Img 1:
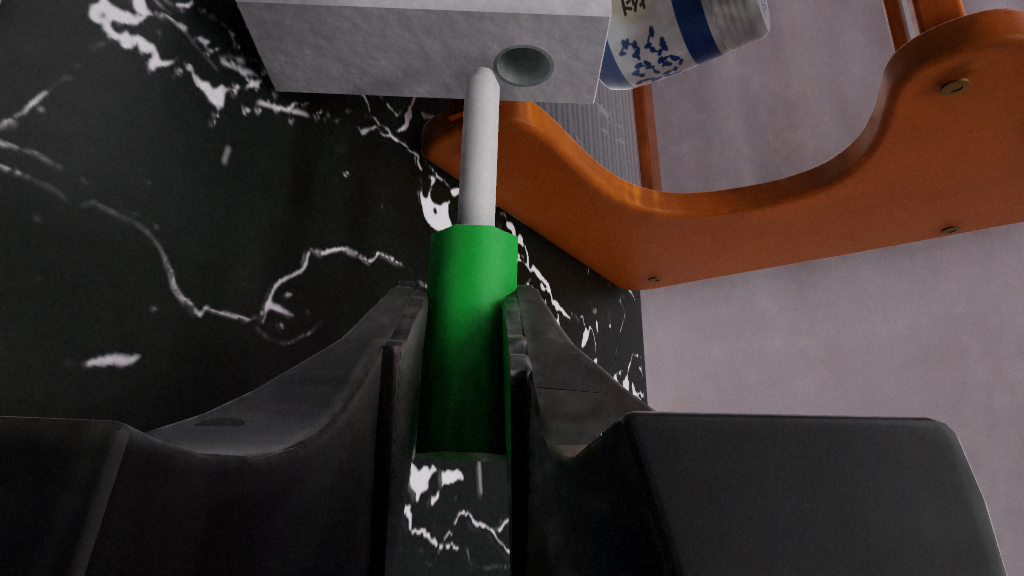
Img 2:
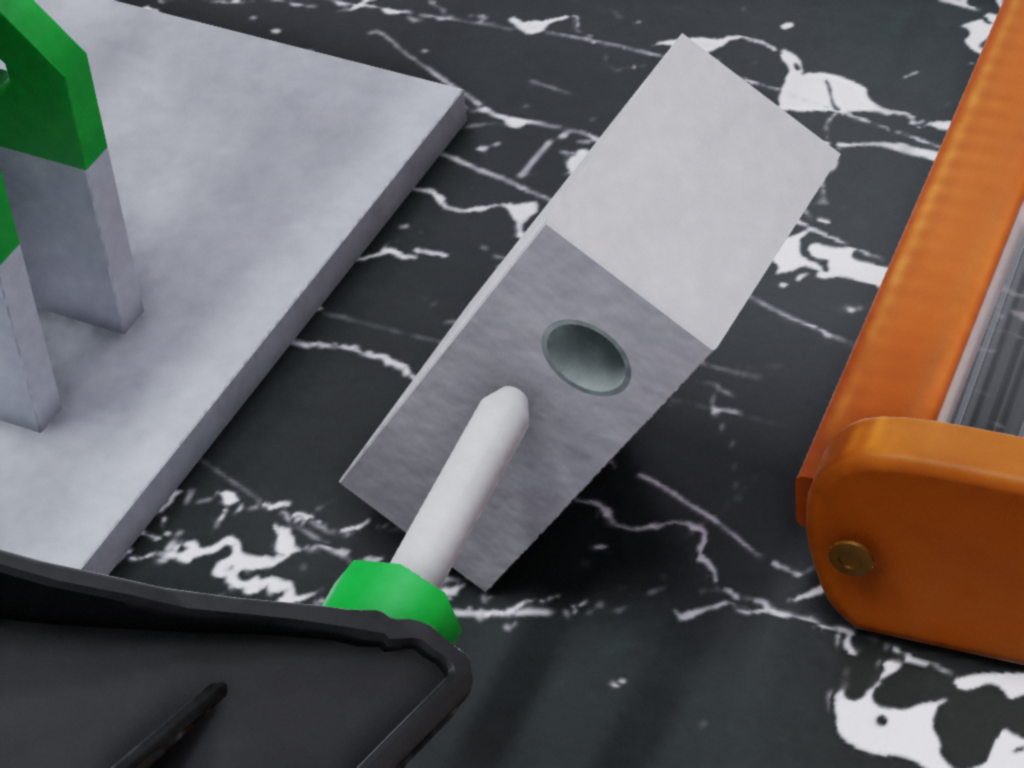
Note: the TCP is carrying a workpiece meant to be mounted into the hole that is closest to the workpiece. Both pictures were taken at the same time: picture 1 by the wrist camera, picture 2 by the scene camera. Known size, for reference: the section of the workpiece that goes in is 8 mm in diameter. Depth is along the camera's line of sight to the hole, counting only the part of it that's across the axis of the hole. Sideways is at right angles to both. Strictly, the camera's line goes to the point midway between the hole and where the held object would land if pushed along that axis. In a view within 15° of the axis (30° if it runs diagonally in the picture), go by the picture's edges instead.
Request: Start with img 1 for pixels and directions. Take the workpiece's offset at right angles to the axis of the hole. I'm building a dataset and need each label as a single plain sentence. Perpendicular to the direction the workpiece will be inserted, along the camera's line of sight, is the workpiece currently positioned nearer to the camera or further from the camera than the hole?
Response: It is positioned nearer to the camera.
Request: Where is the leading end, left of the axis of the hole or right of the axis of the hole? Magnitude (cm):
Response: 0.95 cm left
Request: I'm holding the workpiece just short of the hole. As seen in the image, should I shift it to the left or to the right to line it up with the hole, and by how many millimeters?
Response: To the right, 9.5 mm
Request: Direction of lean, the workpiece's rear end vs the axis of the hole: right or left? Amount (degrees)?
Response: 1° right
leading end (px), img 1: (483, 72)
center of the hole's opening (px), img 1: (523, 66)
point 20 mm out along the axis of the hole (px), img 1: (521, 135)
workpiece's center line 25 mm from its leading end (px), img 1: (478, 168)
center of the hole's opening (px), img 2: (586, 358)
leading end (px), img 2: (514, 396)
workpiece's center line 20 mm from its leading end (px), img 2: (461, 491)
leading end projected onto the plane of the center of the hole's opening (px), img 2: (533, 368)
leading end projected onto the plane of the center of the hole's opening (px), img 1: (484, 50)
